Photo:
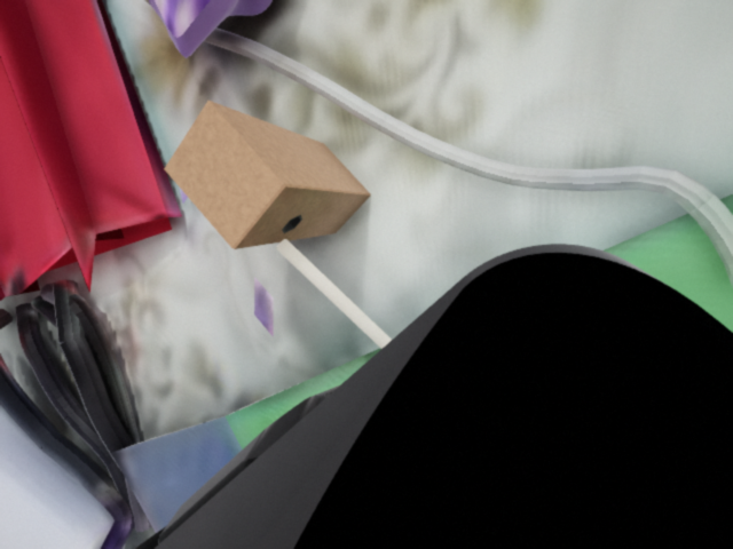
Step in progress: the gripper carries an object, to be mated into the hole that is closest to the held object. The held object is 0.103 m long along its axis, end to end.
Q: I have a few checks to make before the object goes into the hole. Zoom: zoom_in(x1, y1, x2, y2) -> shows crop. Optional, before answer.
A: zoom_in(250, 190, 390, 330)
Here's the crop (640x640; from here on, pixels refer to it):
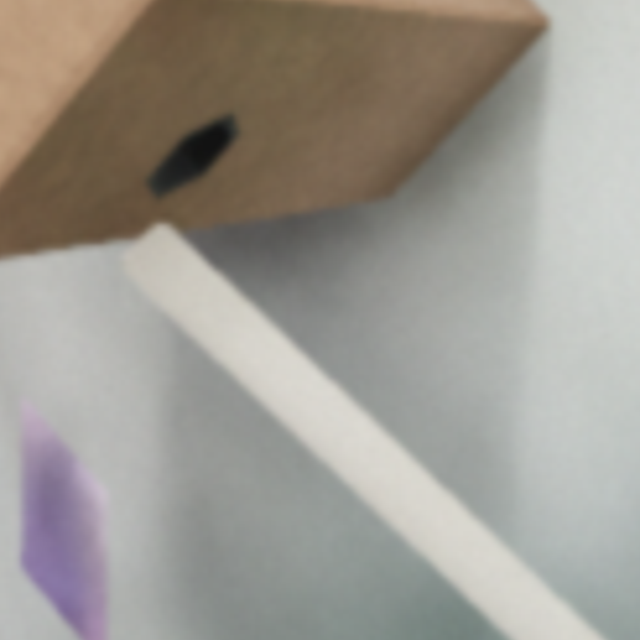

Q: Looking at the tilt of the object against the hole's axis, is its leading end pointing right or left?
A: Left

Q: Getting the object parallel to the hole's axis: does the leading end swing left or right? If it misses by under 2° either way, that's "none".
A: Right

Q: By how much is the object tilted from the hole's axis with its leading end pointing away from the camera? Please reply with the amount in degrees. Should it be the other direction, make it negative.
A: -10

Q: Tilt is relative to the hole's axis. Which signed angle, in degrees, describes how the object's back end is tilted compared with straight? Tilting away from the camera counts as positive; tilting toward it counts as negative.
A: +10°

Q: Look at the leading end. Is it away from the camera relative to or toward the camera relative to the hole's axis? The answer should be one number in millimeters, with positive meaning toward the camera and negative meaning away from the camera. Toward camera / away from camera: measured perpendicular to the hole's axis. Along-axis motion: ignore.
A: -0.6

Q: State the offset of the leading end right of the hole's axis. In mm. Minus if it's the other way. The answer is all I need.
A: -5.7

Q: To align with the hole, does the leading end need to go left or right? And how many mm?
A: Right, 5.7 mm
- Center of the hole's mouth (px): (194, 156)
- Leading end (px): (140, 243)
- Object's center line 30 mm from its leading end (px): (506, 591)
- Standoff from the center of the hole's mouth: 1.7 mm
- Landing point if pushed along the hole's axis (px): (121, 222)
